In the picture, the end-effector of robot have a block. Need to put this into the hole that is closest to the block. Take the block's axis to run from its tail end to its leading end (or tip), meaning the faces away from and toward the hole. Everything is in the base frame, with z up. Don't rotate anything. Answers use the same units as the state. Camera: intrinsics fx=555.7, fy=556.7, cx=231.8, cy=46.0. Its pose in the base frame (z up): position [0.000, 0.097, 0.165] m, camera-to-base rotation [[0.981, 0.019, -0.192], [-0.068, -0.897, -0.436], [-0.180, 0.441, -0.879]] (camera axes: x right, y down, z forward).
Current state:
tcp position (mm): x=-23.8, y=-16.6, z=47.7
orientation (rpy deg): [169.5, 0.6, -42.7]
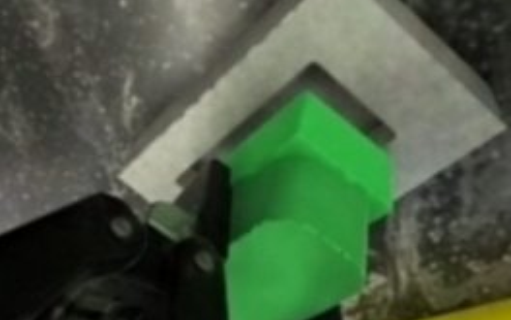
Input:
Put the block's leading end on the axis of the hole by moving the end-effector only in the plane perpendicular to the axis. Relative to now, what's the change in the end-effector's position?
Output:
x=-0.3, y=-2.2, z=0.0
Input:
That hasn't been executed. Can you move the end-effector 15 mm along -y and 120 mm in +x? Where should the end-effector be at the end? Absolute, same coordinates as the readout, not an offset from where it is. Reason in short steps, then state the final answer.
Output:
Now at x=-23.8, y=-16.6, z=47.7
Move by x=120.0, y=-15.0, z=0.0
x: -23.8 + 120.0 = 96.2
y: -16.6 - 15.0 = -31.6
z: 47.7 + 0.0 = 47.7
Answer: x=96.2, y=-31.6, z=47.7
